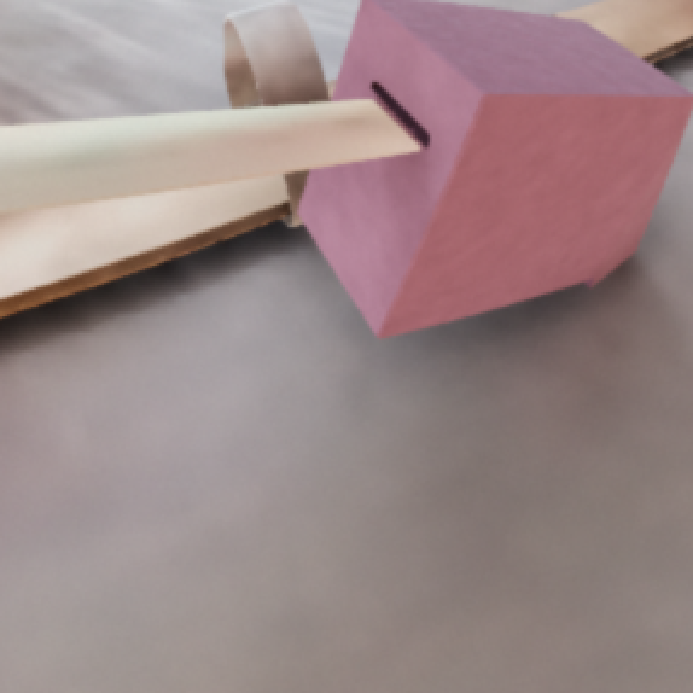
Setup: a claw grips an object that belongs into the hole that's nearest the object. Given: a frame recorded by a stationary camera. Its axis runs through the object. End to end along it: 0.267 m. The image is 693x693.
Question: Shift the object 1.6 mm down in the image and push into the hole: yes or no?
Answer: No. That move goes the wrong way. Tilt the object's rear end 5° up in the image and 3° towards the camera, pivoting on its leading end. Shift the object 1.6 mm up in the image. Then push it straight in.
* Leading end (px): (395, 123)
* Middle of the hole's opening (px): (399, 110)
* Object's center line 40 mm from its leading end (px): (76, 158)
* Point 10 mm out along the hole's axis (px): (332, 111)
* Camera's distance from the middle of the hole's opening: 8.3 cm
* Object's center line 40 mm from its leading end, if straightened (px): (76, 128)
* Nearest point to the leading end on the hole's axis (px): (396, 110)
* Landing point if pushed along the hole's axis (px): (398, 123)
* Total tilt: 5°
